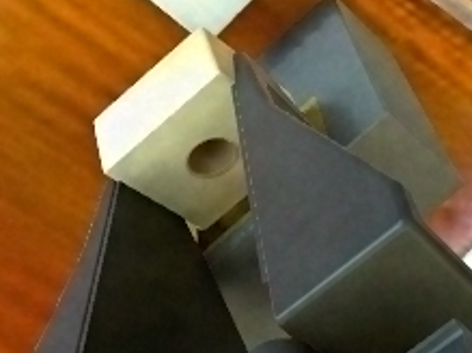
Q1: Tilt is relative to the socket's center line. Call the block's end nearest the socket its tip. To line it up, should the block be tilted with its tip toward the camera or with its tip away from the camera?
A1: Tilt it 16.4° with its tip toward the camera.

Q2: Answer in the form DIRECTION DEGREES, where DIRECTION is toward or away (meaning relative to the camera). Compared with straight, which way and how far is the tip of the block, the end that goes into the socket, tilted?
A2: away 16.4

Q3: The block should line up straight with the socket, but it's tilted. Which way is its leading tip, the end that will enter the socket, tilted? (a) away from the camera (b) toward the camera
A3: a

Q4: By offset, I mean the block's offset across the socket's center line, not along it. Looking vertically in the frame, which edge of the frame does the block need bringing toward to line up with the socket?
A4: The bottom edge

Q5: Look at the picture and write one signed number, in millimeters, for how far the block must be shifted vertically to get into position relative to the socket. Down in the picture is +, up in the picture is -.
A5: +3 mm

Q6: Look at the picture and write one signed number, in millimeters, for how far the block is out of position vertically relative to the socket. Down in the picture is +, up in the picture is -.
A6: -3 mm

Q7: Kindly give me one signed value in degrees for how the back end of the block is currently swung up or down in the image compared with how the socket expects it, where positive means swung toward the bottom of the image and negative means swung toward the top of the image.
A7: +5.6°

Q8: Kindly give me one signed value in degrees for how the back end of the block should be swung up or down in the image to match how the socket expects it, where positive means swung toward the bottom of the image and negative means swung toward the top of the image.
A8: -5.6°

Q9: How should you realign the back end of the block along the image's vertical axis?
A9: Tilt it up
